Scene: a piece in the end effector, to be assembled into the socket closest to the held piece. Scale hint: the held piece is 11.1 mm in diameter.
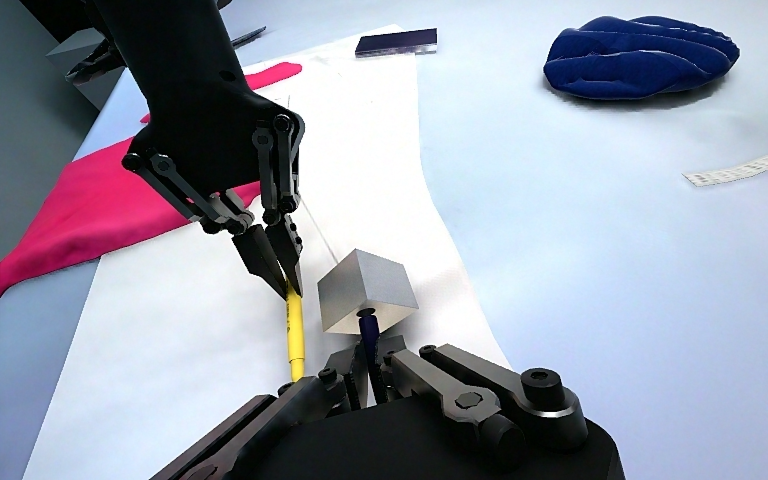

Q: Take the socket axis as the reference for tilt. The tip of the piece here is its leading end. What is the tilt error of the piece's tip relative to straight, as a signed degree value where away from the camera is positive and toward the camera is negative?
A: -8°
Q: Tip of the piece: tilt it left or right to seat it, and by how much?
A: Left by 3°
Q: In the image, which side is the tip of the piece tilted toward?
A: Right
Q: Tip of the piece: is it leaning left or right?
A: Right.
